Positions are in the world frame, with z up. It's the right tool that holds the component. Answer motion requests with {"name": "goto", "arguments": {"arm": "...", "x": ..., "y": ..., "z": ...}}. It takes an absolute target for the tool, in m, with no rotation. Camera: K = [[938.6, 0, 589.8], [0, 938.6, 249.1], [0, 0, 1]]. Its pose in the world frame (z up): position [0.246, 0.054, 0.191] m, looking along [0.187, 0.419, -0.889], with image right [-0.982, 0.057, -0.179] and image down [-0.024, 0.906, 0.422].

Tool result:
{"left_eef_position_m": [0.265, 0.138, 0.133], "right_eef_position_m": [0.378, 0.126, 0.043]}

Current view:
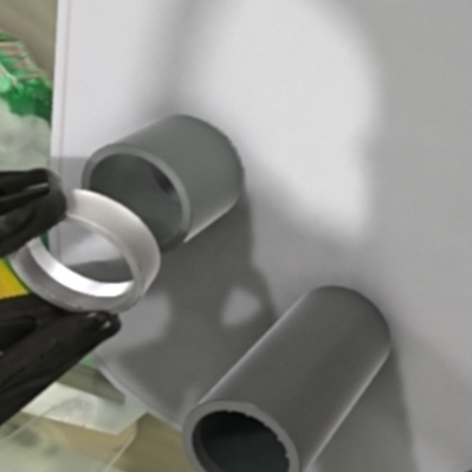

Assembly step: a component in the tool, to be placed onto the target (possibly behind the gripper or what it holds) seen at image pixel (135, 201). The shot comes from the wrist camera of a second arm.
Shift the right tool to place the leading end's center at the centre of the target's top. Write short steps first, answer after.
Now at [0.378, 0.126, 0.043]
Move by [0.002, -0.002, -0.017]
x: 0.378 + 0.002 = 0.380
y: 0.126 - 0.002 = 0.124
z: 0.043 - 0.017 = 0.026
=> {"name": "goto", "arguments": {"arm": "right", "x": 0.380, "y": 0.124, "z": 0.026}}
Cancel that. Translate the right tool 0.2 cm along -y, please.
{"name": "goto", "arguments": {"arm": "right", "x": 0.378, "y": 0.124, "z": 0.043}}
